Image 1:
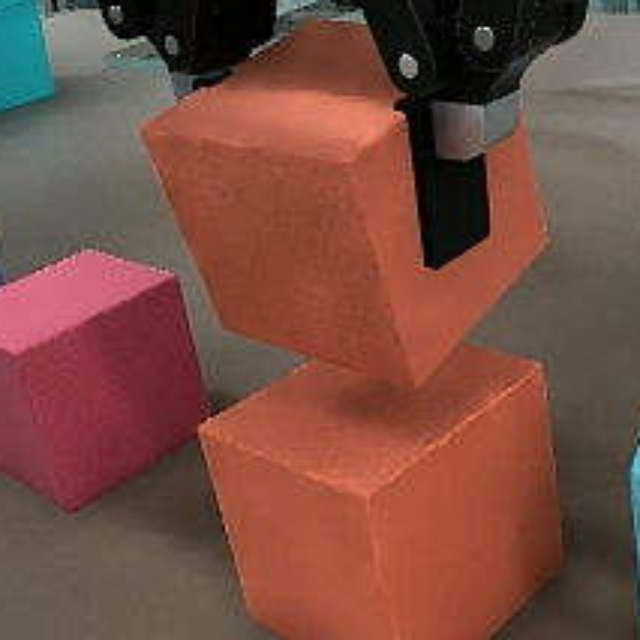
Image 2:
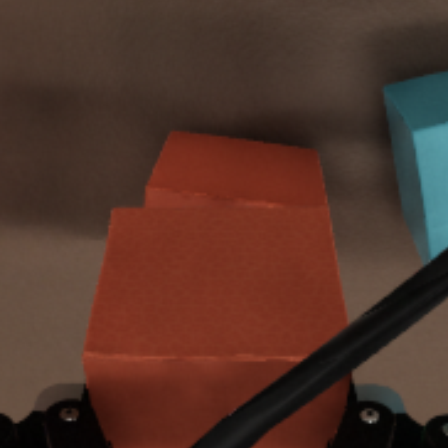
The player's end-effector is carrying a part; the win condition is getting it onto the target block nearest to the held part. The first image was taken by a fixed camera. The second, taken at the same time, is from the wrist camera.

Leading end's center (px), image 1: (386, 288)
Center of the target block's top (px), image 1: (371, 393)
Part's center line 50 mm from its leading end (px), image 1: (336, 109)
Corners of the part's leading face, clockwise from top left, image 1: (218, 334), (363, 209), (552, 244), (417, 393)
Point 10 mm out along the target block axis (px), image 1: (364, 357)
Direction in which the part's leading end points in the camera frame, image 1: [0.19, 0.84, 0.51]
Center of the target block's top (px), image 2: (227, 283)
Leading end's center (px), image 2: (220, 284)
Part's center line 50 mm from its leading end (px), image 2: (221, 415)
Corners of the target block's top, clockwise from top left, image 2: (145, 187), (330, 210), (299, 366), (135, 346)
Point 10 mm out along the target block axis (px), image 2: (225, 299)
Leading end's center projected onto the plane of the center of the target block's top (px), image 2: (225, 249)
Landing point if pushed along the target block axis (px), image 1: (401, 367)
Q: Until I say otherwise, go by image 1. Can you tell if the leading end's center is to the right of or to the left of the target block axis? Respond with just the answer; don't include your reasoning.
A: Right
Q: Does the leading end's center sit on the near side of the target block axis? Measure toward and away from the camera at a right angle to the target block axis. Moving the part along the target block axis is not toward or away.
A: No
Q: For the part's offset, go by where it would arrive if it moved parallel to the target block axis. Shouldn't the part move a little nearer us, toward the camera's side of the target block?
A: Yes
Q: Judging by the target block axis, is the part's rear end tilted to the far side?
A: No
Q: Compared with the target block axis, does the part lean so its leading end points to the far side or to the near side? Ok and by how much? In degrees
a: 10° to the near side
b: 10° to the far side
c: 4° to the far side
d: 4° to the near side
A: b
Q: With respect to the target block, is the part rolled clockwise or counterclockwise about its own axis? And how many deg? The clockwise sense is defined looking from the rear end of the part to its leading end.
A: Counterclockwise, 6°
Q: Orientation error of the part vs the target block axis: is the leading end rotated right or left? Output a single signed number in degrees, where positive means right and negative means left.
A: 4
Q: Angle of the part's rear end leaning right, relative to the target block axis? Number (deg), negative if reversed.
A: -4
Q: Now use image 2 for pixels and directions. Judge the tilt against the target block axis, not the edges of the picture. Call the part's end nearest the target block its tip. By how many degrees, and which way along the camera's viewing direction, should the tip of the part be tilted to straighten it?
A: 10° away from the camera
